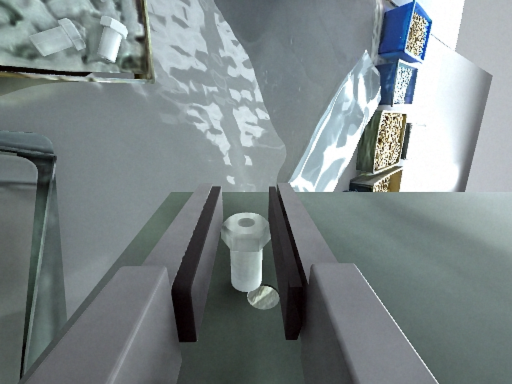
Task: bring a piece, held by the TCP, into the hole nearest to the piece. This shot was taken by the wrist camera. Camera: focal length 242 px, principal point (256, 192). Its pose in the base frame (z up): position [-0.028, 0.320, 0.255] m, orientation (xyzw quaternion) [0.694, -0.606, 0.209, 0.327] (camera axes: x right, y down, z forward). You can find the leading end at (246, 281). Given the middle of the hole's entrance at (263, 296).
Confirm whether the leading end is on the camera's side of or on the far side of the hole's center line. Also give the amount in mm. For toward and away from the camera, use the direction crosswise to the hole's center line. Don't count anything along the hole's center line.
far side, 4.9 mm
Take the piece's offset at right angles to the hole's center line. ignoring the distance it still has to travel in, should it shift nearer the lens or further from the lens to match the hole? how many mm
nearer the lens, 4.9 mm
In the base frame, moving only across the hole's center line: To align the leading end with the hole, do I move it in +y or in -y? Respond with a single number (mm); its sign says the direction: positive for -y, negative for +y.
1.2
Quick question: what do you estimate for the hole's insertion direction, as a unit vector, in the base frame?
[-0.94, -0.33, -0.10]
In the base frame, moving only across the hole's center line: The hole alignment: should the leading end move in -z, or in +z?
+z
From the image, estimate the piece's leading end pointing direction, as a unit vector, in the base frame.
[-0.94, -0.32, -0.10]
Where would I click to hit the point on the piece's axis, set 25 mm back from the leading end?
(246, 222)
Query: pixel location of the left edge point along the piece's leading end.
(231, 281)
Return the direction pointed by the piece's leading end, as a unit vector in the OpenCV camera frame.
[-0.01, 0.92, 0.40]
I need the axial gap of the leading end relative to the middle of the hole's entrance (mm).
1.9 mm
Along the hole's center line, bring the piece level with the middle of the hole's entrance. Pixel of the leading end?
(246, 285)
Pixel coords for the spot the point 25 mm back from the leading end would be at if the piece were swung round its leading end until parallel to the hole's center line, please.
(245, 222)
